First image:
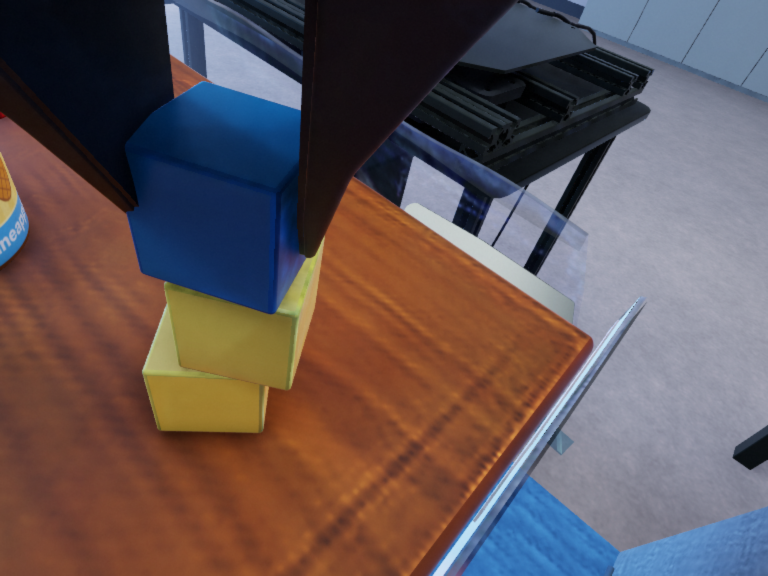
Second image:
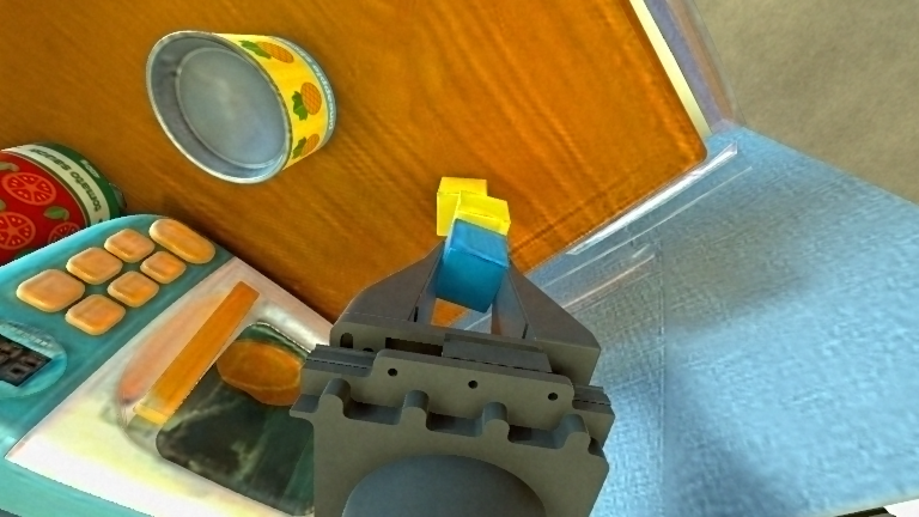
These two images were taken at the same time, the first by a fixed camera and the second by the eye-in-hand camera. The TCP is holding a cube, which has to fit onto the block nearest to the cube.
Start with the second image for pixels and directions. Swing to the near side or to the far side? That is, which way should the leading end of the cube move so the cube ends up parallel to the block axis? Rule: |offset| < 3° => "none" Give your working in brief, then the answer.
If it were straight, the cube would be seen about 30° from end-on
It's seen about 31° from end-on
Its back end leans 31 - 30 = 1° to the far side, so its leading end points to the near side
=> none
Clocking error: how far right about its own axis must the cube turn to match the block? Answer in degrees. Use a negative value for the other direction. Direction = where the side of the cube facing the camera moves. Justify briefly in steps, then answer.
Across its leading end, its midline runs from [445, 240] to [496, 258]
Matched to the block, that would run from [444, 243] to [497, 255]
So it's rolled about 8° right
=> -8
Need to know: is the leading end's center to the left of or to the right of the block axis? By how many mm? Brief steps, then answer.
Leading end at [471, 249], block at [476, 241]
Gap along the axis ≈ 3.2 mm
Pushed straight on, it lands at [471, 246]
Its miss has a component of 4.4 px left
Scale that way ≈ 1.88 px/mm
Offset = 4.4 / 1.88 = 2.3 mm
=> Left, 2.3 mm
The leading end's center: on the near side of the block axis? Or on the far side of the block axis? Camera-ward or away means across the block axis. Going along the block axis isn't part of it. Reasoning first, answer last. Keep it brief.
The second image: leading end at [471, 249], block at [476, 241]
The first image: leading end at [239, 251], block at [252, 254]
Let g be the gap along the axis, d the offset away from the second image's camera, and s the offset to the right in the second image
s ≈ -2.4 mm
In the second image it looks 4.1 mm out along the axis: 0.48 g + 0.88 d + 0.01 s = 4.1
In the first image it looks 0.7 mm out along the axis: 0.75 g - 0.65 d - 0.08 s = 0.7
Solving: g = 3.2 mm, d = 2.9 mm
=> Far side
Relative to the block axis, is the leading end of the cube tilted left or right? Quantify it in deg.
0°
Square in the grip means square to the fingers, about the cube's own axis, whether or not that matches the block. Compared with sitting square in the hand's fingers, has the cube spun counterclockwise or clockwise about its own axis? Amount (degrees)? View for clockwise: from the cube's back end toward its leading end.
Clockwise, 12°
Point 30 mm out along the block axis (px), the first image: [252, 134]
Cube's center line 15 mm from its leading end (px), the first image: [237, 195]
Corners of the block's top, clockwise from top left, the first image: [214, 204], [326, 229], [298, 315], [159, 287]
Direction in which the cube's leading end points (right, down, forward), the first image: [-0.19, 0.70, 0.69]
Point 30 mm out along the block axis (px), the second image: [474, 273]
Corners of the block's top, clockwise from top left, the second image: [455, 209], [511, 222], [495, 271], [444, 260]
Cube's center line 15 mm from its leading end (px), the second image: [470, 265]
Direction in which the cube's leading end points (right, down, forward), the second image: [0.07, -0.54, 0.84]
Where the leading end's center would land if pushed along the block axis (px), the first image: [240, 262]
